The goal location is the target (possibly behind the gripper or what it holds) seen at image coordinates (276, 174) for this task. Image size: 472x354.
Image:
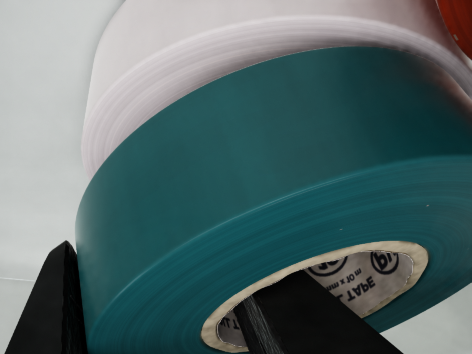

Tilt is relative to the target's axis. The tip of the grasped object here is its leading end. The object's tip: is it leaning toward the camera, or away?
away
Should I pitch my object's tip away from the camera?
No.
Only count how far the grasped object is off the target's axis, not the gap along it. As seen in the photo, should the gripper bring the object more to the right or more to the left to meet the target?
It should bring it more to the right.
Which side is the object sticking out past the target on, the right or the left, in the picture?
left
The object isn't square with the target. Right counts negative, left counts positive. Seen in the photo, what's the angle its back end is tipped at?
-15°
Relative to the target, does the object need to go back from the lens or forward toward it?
Back from the lens, 4.0 mm.
